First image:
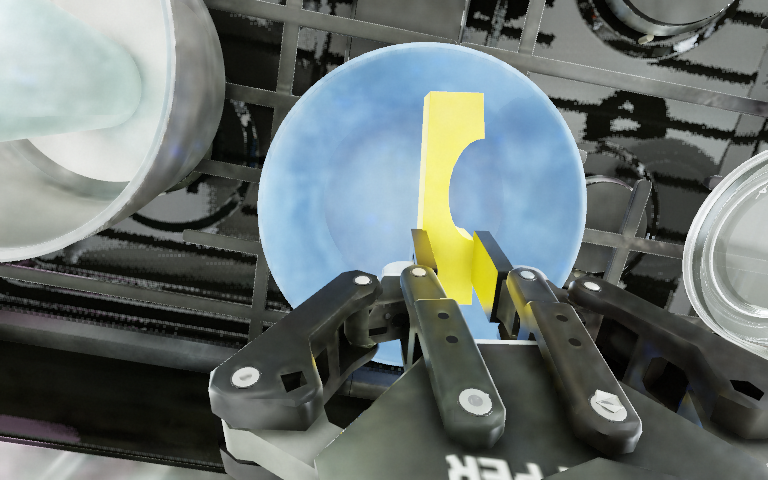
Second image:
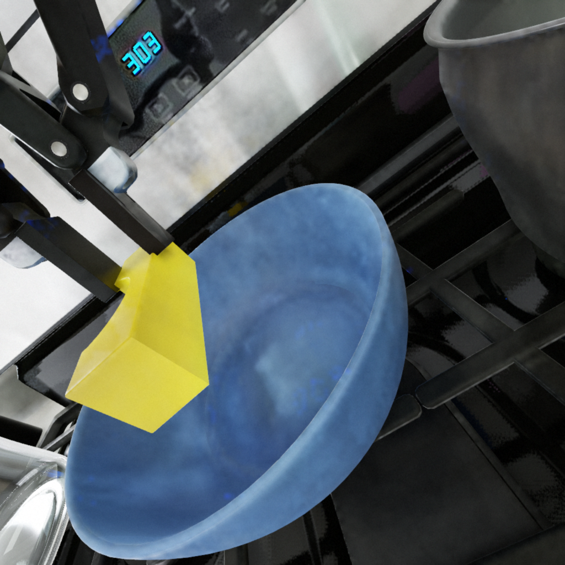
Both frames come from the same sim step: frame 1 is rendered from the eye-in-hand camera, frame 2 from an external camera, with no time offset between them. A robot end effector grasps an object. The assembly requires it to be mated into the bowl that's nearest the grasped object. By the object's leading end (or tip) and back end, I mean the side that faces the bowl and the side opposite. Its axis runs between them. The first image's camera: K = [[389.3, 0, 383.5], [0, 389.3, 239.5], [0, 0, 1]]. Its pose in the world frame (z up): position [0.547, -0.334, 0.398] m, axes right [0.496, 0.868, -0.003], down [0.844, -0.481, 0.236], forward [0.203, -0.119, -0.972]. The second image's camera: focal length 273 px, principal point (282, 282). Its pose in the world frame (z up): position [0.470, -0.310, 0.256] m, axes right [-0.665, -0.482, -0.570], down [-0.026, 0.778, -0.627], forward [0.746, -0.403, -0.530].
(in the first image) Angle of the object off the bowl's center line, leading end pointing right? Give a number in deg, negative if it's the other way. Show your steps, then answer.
Leading end at (443, 197)
20 mm back along its center line: (450, 203)
If it were straight, that would be at (450, 202)
The difference has a component of 0.4 px right
At about 2.32 px/mm, that's 0.4 / 2.32 = 0.2 mm
Its back end leans asin(0.2 / 20) = 1° that way, so its leading end points left
=> -1
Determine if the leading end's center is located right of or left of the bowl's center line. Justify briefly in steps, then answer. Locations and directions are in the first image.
Leading end at (443, 197), bowl at (421, 220)
Gap along the axis ≈ 9.1 mm
Pushed straight in, it lands at (440, 194)
Its miss has a component of 18.4 px right
Scale that way ≈ 1.97 px/mm
Offset = 18.4 / 1.97 = 9.3 mm
=> Right
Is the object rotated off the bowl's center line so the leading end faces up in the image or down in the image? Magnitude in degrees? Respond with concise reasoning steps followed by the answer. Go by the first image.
Leading end at (443, 197)
20 mm back along its center line: (450, 203)
If it were straight, that would be at (450, 202)
The difference has a component of 0.1 px down in the image
At about 2.3 px/mm, that's 0.1 / 2.3 = 0.0 mm
Its back end leans asin(0.0 / 20) = 0° that way
=> 0°
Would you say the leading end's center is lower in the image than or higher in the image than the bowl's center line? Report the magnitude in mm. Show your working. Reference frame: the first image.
Leading end at (443, 197), bowl at (421, 220)
Gap along the axis ≈ 9.1 mm
Pushed straight in, it lands at (440, 194)
Its miss has a component of 25.9 px up in the image
Scale that way ≈ 1.95 px/mm
Offset = 25.9 / 1.95 = 13.3 mm
=> 13.3 mm higher
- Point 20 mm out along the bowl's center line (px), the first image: (425, 228)
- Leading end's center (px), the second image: (179, 321)
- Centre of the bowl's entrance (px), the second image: (208, 304)
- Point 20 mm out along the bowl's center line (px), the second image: (175, 277)
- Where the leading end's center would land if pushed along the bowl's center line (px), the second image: (195, 333)
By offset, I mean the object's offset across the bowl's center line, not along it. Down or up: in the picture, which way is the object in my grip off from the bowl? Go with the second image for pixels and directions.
down
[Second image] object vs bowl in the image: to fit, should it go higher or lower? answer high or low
high
